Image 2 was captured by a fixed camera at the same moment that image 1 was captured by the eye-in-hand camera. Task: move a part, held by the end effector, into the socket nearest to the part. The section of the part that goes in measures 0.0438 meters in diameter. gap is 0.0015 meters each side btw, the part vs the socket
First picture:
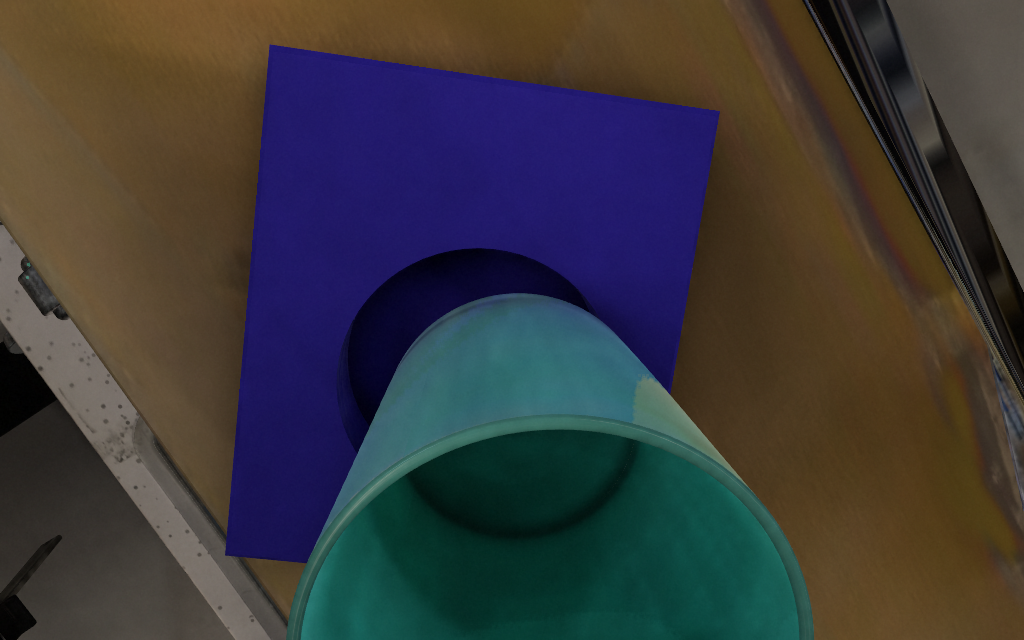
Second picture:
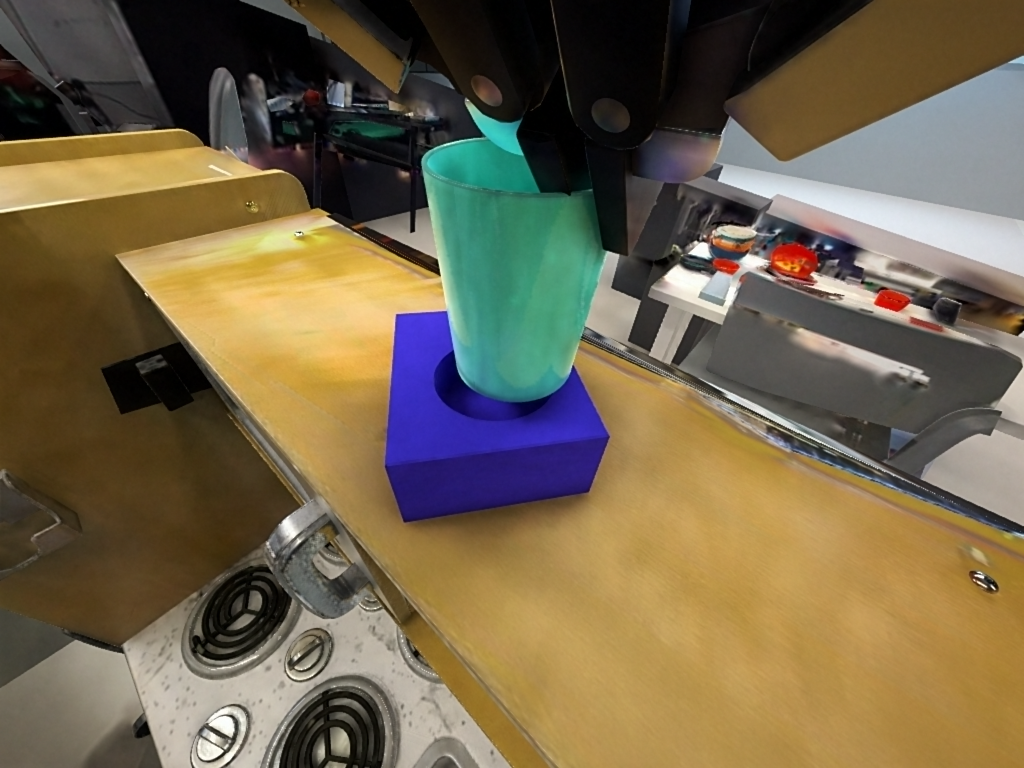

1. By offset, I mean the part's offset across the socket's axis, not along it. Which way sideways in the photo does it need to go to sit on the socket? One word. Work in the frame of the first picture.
left
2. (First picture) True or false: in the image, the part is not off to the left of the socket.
True
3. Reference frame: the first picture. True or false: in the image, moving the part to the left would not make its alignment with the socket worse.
True
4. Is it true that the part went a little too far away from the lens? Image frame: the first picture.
Yes
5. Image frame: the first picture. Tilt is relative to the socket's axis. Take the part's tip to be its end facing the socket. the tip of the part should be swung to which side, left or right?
left
